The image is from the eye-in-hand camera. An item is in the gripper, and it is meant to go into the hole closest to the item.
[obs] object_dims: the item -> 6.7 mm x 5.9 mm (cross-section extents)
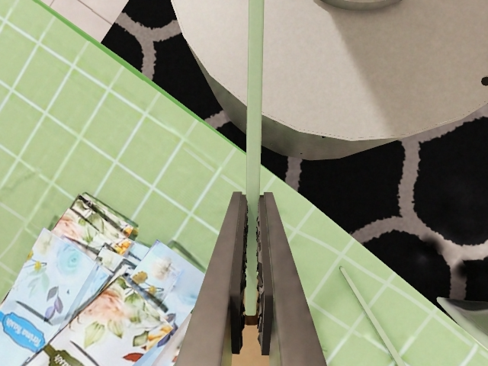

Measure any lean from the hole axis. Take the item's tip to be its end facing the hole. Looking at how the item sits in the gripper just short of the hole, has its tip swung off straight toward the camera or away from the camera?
Its tip has swung 2° toward the camera.
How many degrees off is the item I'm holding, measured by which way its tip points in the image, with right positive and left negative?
-5°
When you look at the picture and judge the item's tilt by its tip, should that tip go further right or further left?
The tip should go further right.
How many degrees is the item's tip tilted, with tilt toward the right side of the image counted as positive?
-5°
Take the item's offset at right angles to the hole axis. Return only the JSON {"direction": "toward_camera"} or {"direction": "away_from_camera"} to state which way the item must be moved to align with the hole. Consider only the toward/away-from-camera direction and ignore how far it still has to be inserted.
{"direction": "toward_camera"}
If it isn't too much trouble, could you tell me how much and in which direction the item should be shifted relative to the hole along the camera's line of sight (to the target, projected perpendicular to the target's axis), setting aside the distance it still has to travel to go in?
3 mm toward the camera
